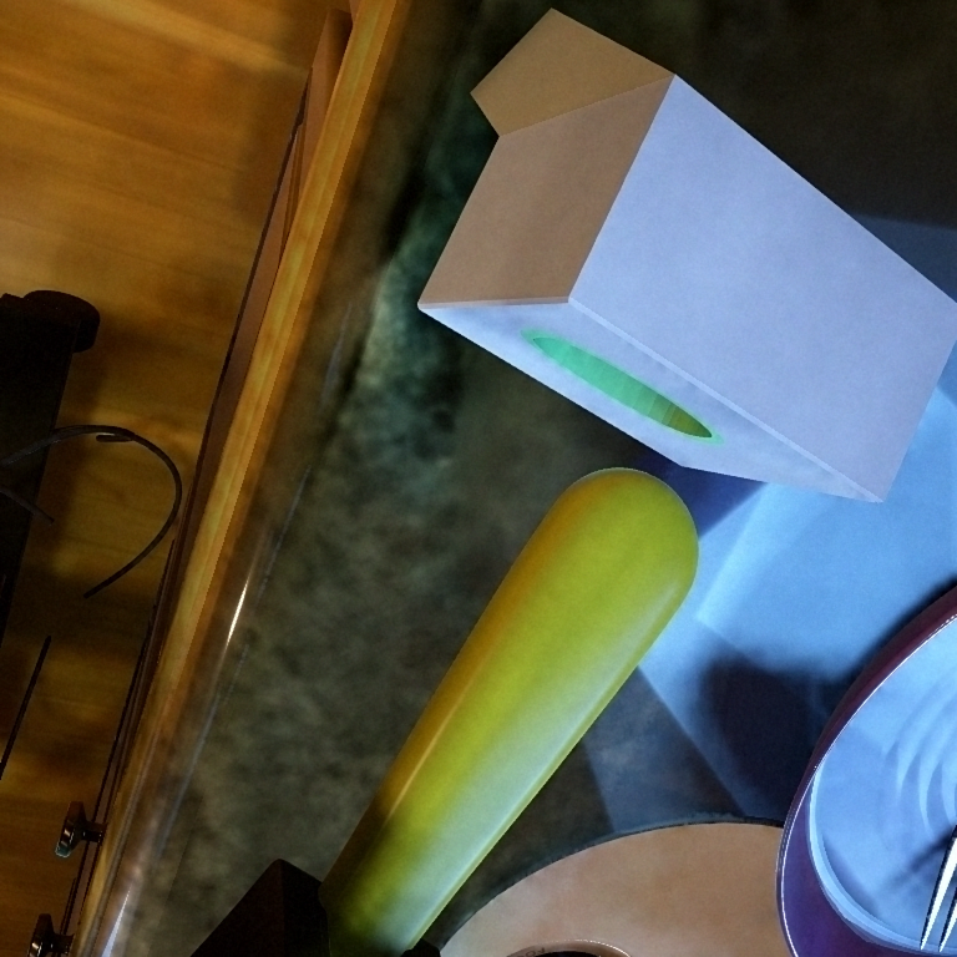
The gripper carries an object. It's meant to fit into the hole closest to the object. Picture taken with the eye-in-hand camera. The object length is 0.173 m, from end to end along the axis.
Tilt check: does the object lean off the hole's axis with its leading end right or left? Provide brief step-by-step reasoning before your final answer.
Leading end at (667, 486)
50 mm back along its center line: (437, 813)
If it were straight, that would be at (499, 849)
The difference has a component of 71.3 px left
At about 8.17 px/mm, that's 71.3 / 8.17 = 8.7 mm
Its tail end leans asin(8.7 / 50) = 10° that way, so its leading end points right
Final answer: Right

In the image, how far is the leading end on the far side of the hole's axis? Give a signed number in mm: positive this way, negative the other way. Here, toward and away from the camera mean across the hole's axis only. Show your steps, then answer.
Leading end at (667, 486), hole at (624, 389)
Gap along the axis ≈ 10.1 mm
Pushed straight in, it lands at (700, 415)
Its miss has a component of 6.9 px closer to the camera
Scale that way ≈ 1.65 px/mm
Offset = 6.9 / 1.65 = 4.2 mm
Final answer: -4.2

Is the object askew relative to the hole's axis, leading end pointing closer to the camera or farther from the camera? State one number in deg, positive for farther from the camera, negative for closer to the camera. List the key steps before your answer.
If it were straight, the object would be seen about 81° from end-on
It's seen about 79° from end-on
Its tail end leans 81 - 79 = 2° closer to the camera, so its leading end points farther from the camera
Final answer: 2
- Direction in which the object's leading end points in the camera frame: [0.58, -0.81, 0.10]
